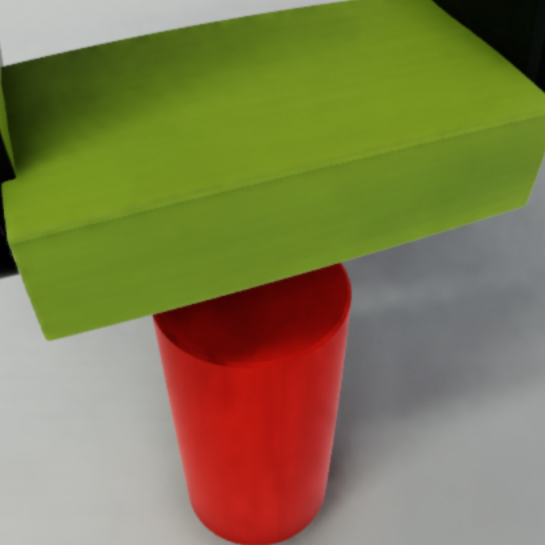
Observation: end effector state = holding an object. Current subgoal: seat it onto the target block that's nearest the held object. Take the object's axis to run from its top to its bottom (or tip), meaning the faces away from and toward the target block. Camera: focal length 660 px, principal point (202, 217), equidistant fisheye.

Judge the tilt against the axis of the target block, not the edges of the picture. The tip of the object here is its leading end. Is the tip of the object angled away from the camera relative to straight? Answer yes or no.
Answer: yes
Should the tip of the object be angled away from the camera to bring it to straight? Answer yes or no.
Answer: no
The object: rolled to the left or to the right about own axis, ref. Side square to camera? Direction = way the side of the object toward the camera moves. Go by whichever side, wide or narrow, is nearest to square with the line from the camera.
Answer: right
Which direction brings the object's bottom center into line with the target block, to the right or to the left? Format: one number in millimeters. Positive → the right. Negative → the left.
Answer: -2.2
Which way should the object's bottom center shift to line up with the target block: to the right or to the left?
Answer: left
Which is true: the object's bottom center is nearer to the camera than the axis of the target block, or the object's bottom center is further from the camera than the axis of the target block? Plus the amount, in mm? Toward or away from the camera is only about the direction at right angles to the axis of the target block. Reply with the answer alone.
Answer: nearer, 0.9 mm
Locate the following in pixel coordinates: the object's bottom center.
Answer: (266, 183)
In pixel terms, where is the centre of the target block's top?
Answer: (250, 286)
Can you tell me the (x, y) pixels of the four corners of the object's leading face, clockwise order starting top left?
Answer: (17, 165), (409, 79), (527, 207), (46, 344)
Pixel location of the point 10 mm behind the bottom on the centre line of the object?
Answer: (268, 105)
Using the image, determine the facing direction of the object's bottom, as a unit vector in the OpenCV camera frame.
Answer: [0.05, 0.71, 0.70]
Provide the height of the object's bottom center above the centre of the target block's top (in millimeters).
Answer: 15.8 mm
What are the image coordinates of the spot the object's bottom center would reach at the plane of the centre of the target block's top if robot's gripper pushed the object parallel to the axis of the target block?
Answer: (268, 290)
